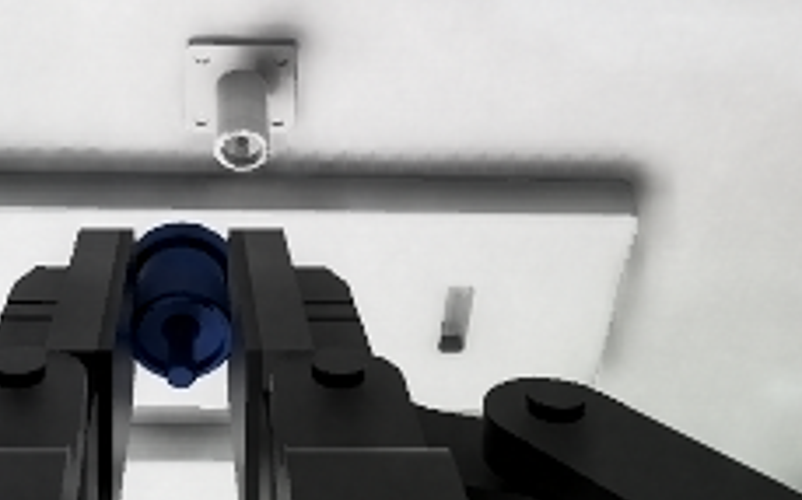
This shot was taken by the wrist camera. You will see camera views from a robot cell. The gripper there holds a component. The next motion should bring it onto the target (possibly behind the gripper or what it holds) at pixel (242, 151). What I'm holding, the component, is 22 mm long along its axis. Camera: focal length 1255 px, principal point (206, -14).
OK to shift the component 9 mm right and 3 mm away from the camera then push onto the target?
Not yet. Tilt the component's tail end 10.0° away from the camera, pivoting on its leading end. Then make that move, and guide it straight on.
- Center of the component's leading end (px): (181, 265)
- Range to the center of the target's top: 18.9 cm
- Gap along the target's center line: 27 mm
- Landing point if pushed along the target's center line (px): (184, 134)
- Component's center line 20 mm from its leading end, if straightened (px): (178, 390)
